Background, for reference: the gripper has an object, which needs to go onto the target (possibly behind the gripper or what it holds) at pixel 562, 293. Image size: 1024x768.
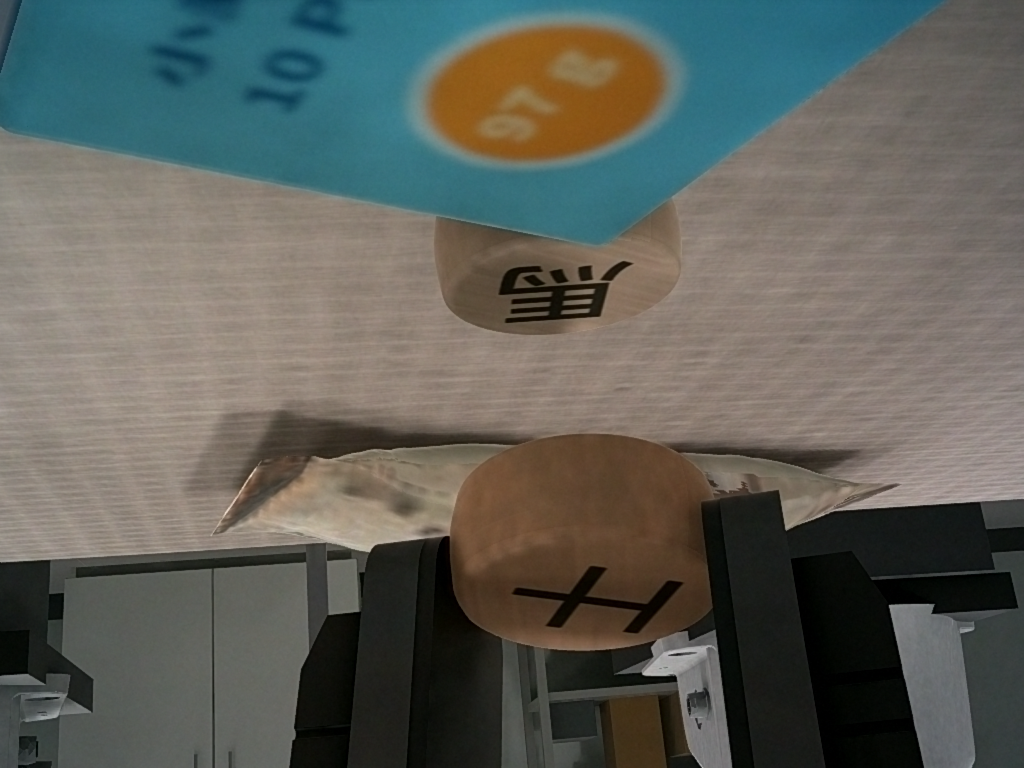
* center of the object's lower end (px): [583, 499]
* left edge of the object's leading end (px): [456, 506]
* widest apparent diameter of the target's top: 241 px
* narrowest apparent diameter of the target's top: 96 px
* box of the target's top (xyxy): [442, 238, 681, 337]
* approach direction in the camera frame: [-0.09, -0.94, 0.33]
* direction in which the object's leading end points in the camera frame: [0.00, -0.81, 0.59]
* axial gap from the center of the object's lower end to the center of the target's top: 21.5 mm
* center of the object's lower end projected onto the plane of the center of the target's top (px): [560, 292]
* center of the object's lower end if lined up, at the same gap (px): [585, 499]
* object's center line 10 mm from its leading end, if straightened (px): [595, 604]

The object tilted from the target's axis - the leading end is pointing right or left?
right

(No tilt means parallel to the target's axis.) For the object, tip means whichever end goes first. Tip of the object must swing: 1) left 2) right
1

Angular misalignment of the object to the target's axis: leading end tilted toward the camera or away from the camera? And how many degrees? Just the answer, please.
17 degrees away

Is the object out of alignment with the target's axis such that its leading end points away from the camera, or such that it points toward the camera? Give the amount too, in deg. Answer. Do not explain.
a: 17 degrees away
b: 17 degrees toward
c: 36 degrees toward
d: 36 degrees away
a

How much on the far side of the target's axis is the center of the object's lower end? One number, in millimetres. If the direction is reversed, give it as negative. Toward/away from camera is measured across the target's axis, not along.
-0.1
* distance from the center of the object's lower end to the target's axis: 0.2 mm
